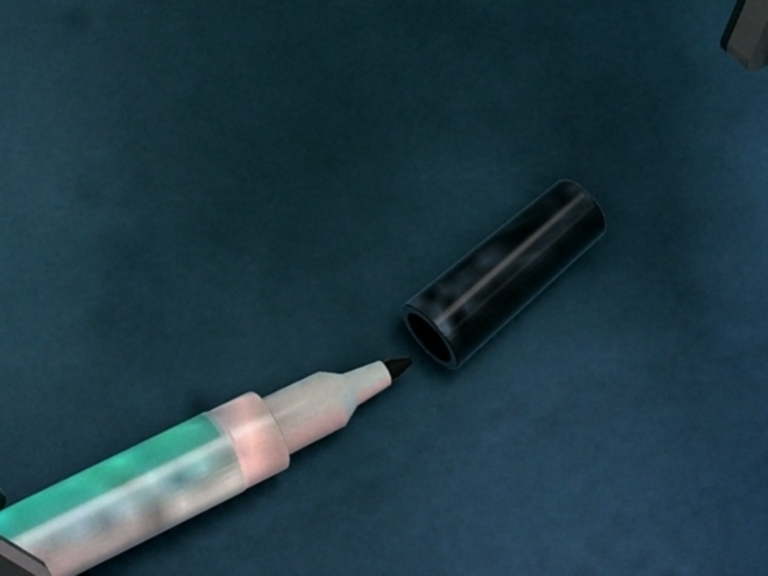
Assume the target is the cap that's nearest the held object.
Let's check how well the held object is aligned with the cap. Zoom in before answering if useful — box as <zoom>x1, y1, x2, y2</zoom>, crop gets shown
<zoom>270, 280, 510, 520</zoom>
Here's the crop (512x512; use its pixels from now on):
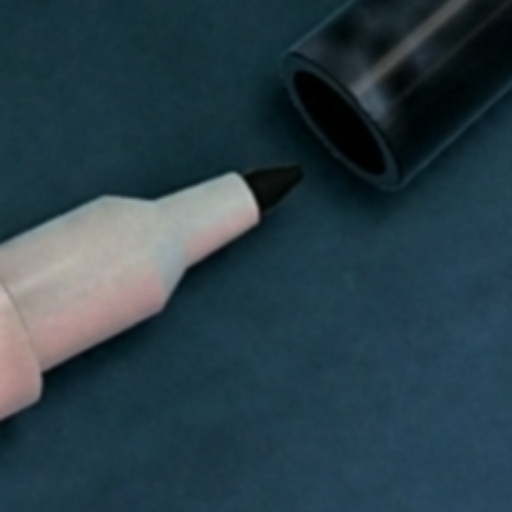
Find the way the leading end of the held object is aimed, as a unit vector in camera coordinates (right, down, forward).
[0.85, -0.41, 0.33]
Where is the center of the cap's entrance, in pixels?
(339, 122)
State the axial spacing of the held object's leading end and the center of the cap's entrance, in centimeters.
0.53
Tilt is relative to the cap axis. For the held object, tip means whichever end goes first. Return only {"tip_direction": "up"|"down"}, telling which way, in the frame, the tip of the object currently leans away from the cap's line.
{"tip_direction": "down"}
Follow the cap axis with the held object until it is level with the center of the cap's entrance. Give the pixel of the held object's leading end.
(341, 135)
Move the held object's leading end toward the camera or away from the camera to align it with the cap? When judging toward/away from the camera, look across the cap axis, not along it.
toward
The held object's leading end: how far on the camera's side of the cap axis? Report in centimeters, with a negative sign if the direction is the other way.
-0.21
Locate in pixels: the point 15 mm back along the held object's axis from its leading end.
(159, 239)
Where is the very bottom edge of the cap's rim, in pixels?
(383, 174)
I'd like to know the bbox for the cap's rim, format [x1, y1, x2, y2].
[293, 69, 385, 175]
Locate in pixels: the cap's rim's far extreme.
(324, 135)
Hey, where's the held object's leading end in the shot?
(299, 171)
